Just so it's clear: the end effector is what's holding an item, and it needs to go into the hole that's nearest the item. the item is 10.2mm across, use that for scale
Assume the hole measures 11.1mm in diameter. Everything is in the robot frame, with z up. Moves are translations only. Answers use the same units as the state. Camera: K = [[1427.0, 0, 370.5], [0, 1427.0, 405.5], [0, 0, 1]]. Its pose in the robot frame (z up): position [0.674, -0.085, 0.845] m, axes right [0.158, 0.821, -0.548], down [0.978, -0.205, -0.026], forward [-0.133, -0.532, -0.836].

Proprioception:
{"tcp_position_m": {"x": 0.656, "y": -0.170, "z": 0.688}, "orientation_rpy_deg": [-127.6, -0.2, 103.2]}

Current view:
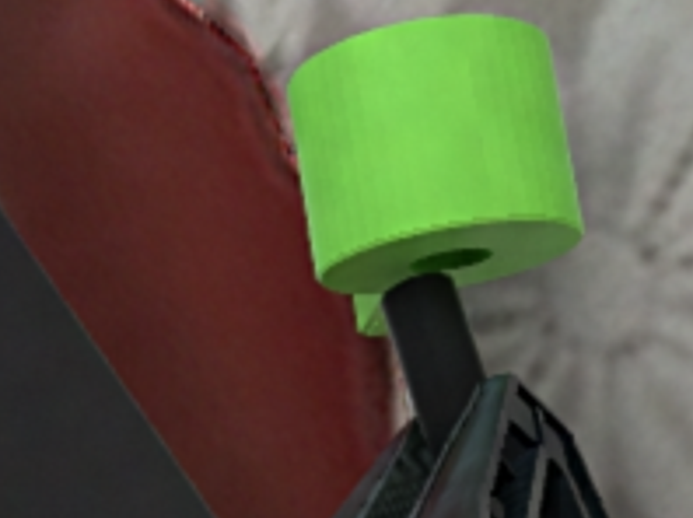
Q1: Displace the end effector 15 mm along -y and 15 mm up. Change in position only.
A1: {"x": 0.000, "y": -0.015, "z": 0.015}
